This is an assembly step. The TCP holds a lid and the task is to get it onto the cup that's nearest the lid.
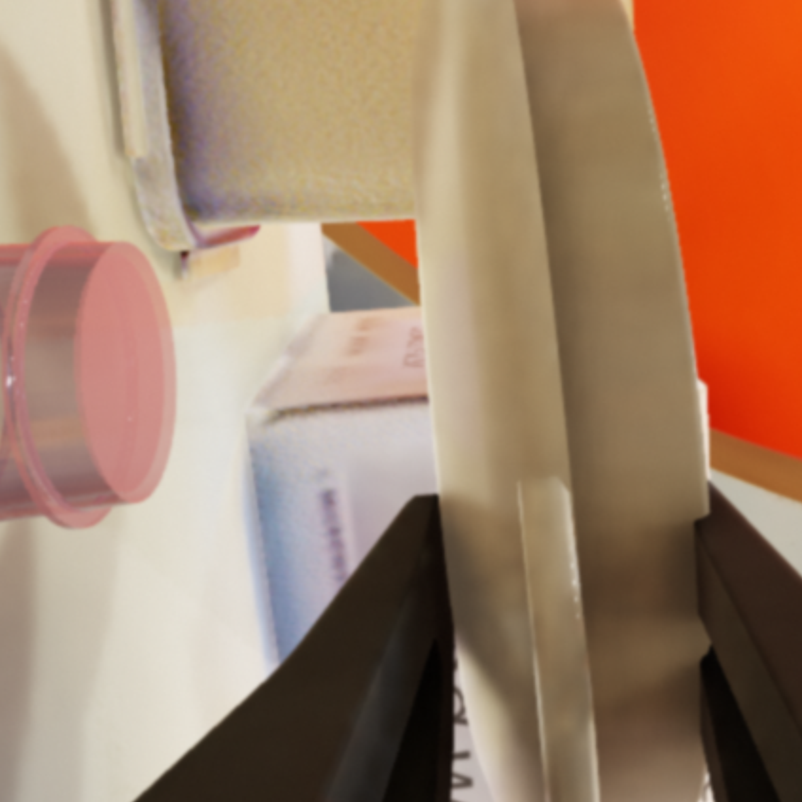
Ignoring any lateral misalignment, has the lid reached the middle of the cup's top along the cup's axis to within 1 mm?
no
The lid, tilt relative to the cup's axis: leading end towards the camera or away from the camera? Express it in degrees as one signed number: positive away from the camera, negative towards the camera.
-1
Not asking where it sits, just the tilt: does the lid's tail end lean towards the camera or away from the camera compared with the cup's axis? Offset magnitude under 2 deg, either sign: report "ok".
ok
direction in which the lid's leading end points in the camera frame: [-0.99, 0.09, -0.05]
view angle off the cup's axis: 70 deg
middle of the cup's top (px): [134, 370]
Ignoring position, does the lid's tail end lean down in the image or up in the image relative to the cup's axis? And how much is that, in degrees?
up, 1 deg
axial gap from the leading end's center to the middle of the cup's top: 47.4 mm
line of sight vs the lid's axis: 88 deg
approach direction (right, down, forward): [-1.00, 0.08, -0.03]
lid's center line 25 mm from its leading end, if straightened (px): [606, 374]
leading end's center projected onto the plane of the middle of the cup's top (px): [135, 414]
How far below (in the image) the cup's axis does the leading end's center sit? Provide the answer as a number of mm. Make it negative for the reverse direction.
6.6
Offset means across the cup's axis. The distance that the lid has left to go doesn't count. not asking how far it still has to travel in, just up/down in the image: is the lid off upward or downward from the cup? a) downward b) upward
a
